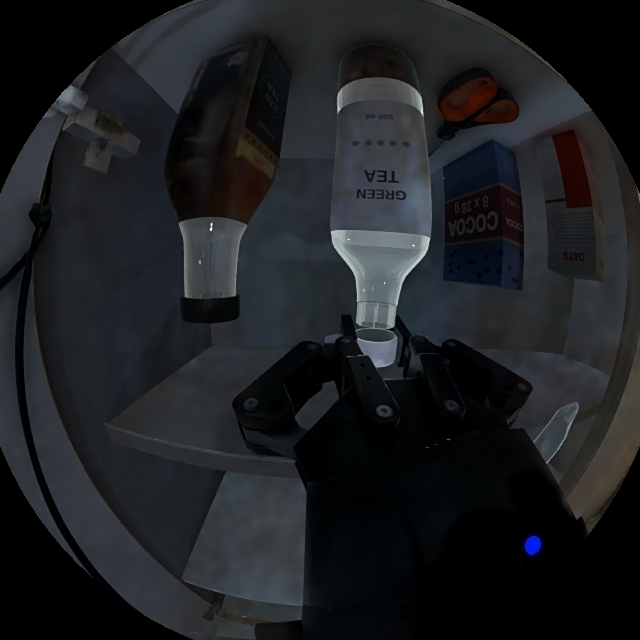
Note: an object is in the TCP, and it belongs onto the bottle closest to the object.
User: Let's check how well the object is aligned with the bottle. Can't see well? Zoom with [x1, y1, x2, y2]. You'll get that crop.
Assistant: [350, 280, 450, 380]
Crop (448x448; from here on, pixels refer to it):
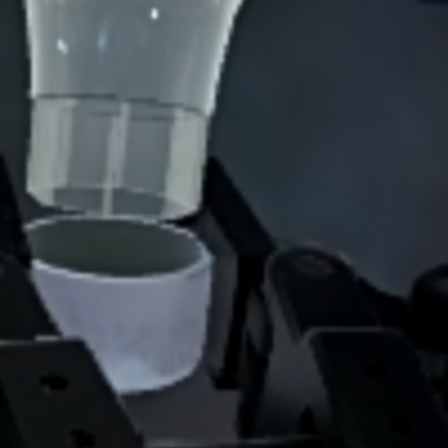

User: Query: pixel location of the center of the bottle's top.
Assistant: (112, 200)

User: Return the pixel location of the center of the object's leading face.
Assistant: (110, 245)

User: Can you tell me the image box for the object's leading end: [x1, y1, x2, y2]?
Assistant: [6, 214, 213, 281]

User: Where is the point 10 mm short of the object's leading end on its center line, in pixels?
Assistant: (105, 309)

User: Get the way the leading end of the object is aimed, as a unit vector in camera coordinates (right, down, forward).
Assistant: [0.00, -0.97, -0.26]

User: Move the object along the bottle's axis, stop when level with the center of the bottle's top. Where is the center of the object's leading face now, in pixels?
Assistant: (115, 200)

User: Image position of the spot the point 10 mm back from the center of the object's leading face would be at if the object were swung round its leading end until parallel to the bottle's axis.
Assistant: (102, 310)

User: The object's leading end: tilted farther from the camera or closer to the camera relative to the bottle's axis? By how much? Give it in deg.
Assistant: 5 degrees closer

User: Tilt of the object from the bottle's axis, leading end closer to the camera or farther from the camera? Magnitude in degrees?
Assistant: 5 degrees closer

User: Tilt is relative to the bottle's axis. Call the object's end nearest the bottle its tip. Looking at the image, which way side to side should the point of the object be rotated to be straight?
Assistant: Right

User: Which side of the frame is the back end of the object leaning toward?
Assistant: Right

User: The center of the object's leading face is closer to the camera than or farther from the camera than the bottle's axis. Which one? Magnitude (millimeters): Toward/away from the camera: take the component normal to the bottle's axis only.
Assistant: Can't tell exactly from this view: somewhere between 5.0 mm closer and 9.0 mm farther. I'd look again from closer, or from another side.

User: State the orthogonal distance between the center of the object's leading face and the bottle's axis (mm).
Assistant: 0.5
